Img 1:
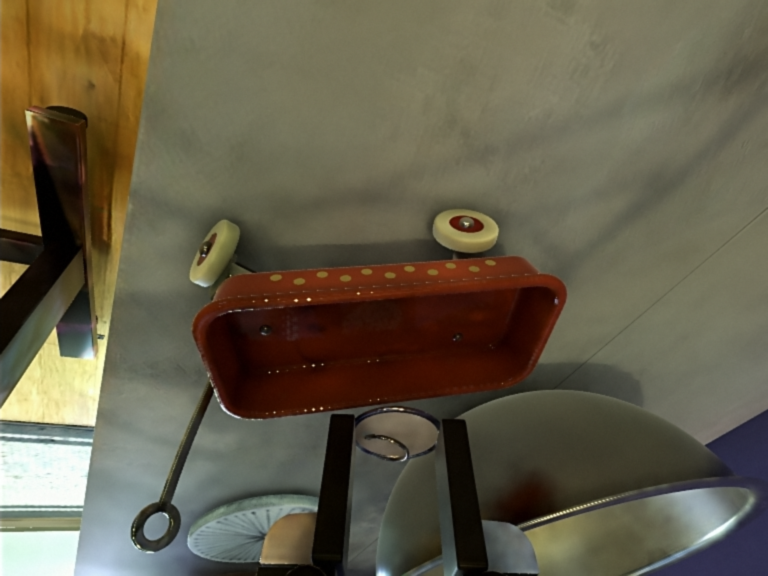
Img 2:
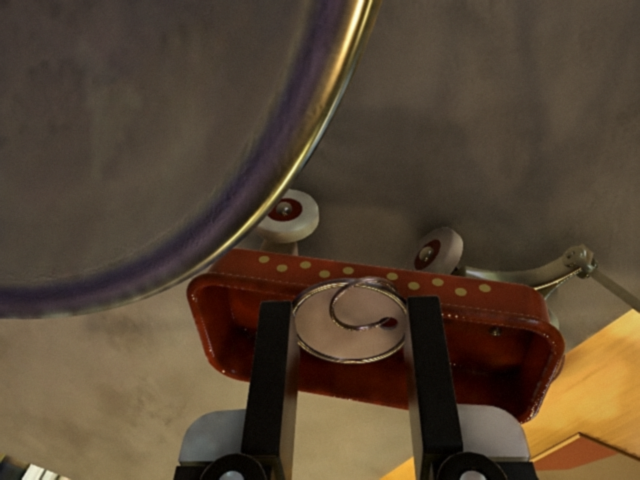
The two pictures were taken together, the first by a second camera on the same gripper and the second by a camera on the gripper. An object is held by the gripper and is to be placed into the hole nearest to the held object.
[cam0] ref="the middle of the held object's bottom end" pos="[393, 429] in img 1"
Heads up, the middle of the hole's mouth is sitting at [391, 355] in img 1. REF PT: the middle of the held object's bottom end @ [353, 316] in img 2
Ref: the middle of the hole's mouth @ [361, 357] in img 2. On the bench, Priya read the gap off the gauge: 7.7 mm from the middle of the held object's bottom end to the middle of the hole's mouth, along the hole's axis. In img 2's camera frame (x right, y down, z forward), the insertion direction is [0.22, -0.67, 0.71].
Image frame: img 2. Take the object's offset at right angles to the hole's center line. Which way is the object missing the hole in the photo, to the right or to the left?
It's missing it to the left.
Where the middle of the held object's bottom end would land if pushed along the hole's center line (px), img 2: [359, 293]
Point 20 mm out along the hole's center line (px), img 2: [348, 421]
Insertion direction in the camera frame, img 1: [-0.17, -0.63, 0.75]
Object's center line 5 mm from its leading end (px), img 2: [353, 333]
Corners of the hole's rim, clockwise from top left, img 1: [195, 315], [567, 284], [522, 383], [235, 419]
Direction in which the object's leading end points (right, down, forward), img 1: [0.02, -0.64, 0.76]
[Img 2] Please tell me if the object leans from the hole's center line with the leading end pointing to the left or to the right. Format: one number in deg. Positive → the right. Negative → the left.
-11
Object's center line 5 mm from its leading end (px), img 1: [393, 444]
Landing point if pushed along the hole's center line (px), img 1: [389, 408]
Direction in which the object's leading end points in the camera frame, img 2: [0.03, -0.68, 0.73]
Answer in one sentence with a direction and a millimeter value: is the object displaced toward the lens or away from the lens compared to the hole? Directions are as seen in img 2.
It is displaced 27 mm toward the lens.
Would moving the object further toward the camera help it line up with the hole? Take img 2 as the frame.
No
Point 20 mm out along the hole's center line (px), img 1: [407, 417]
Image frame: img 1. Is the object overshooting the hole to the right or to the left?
left
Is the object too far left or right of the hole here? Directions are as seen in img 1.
left
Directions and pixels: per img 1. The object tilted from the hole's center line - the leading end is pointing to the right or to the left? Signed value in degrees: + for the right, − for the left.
11
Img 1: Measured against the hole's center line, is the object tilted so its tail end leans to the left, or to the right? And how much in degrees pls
11 deg left
